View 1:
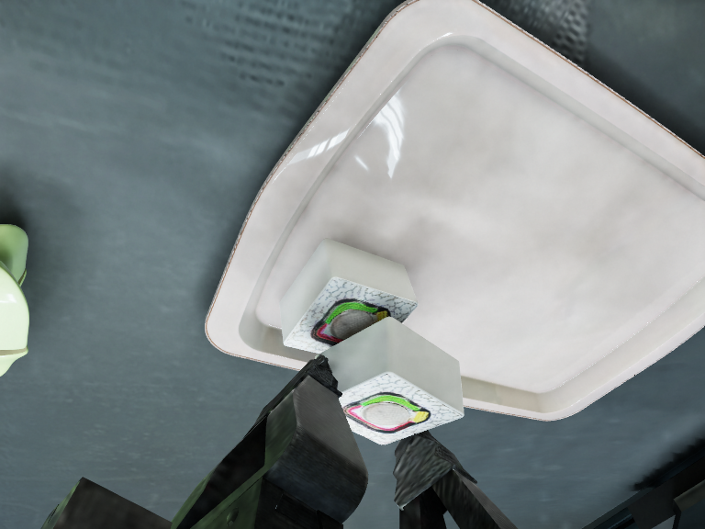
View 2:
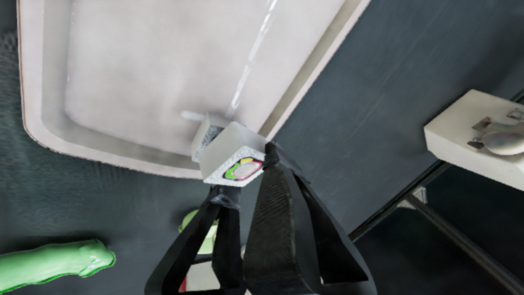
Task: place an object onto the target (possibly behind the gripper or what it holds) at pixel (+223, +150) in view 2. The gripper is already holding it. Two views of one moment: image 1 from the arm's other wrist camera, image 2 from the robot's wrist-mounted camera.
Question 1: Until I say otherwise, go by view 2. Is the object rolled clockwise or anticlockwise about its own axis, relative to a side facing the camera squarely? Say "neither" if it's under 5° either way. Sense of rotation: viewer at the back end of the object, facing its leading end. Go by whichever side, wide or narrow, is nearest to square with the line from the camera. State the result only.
Anticlockwise
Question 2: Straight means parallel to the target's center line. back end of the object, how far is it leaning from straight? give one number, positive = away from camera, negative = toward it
+14°
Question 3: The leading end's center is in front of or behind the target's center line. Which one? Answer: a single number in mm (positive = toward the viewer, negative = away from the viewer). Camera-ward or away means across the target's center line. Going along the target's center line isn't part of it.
9.7
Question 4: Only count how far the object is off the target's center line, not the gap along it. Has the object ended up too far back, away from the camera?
No
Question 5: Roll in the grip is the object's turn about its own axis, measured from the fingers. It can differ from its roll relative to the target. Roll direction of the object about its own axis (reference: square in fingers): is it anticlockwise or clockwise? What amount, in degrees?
5° clockwise
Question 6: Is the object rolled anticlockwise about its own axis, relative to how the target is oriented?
No
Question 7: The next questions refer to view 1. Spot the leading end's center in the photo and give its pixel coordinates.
x=386, y=357
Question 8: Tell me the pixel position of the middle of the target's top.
x=351, y=325
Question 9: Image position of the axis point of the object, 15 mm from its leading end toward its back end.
x=385, y=396
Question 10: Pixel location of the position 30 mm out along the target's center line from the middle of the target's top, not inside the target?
x=367, y=397
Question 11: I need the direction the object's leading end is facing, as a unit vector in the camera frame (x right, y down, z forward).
[0.06, -0.74, 0.67]
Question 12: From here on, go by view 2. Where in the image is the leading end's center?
x=233, y=146
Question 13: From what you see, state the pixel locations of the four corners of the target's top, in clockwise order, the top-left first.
x=210, y=123, x=254, y=138, x=233, y=170, x=190, y=161
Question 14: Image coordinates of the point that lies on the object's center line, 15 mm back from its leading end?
x=240, y=163
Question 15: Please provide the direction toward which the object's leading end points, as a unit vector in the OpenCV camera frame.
[-0.39, -0.75, 0.53]
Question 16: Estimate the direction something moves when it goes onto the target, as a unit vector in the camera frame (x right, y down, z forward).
[-0.33, -0.60, 0.73]
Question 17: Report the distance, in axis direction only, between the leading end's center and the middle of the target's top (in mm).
11.0
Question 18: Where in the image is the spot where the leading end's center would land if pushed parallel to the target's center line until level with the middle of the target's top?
x=230, y=137
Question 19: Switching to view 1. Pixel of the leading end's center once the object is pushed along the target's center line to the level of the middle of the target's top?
x=379, y=334
